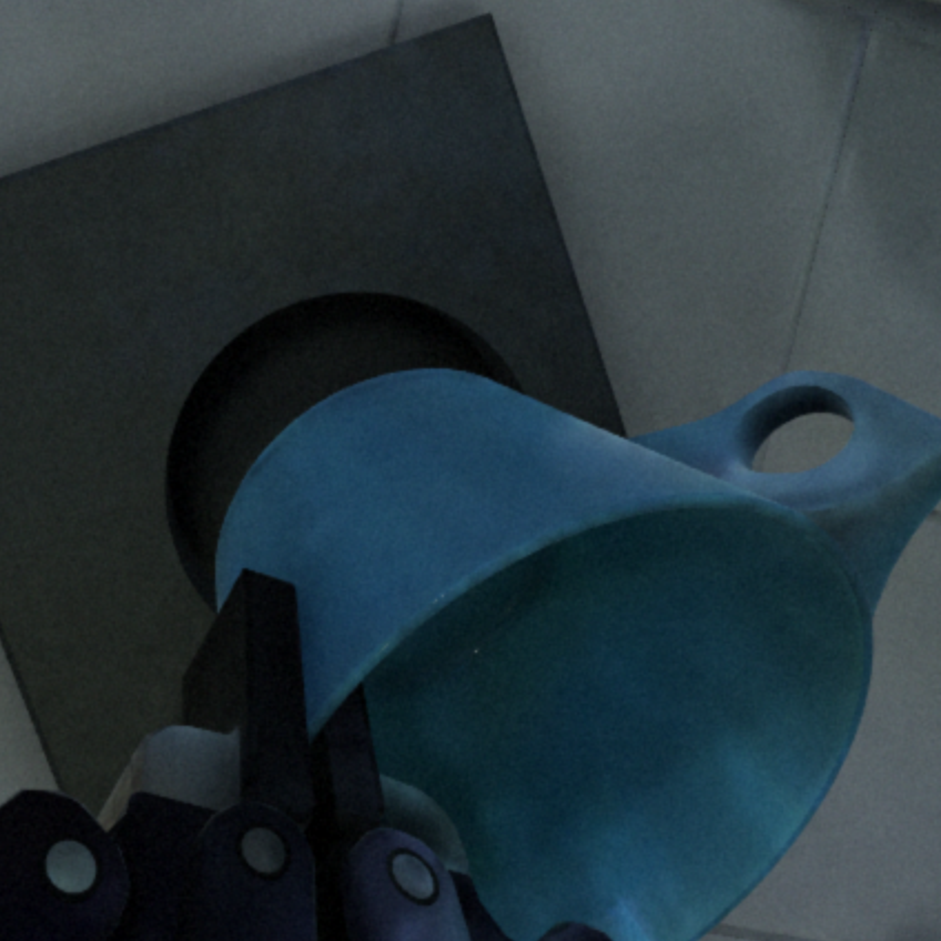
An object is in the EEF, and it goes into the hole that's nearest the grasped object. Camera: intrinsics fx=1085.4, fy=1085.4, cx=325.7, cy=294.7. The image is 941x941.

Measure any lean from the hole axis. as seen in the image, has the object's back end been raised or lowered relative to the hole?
it's been lowered.

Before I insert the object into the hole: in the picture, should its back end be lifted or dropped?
Lifted

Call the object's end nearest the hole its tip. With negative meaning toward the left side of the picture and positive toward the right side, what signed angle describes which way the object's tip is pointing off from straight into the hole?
-15°

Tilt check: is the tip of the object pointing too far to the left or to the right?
left

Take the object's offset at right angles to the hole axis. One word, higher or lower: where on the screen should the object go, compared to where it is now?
higher

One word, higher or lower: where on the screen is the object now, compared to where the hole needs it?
lower

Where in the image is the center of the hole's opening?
(358, 483)

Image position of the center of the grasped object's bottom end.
(387, 525)

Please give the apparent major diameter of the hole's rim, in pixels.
384 px

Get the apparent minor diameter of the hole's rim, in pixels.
370 px

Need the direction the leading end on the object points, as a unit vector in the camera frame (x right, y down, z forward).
[-0.36, -0.40, 0.84]

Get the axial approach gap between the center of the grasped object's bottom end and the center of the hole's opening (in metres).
0.0195 m

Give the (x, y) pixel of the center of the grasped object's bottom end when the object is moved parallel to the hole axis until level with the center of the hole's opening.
(370, 499)

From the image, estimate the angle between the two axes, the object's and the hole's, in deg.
25°
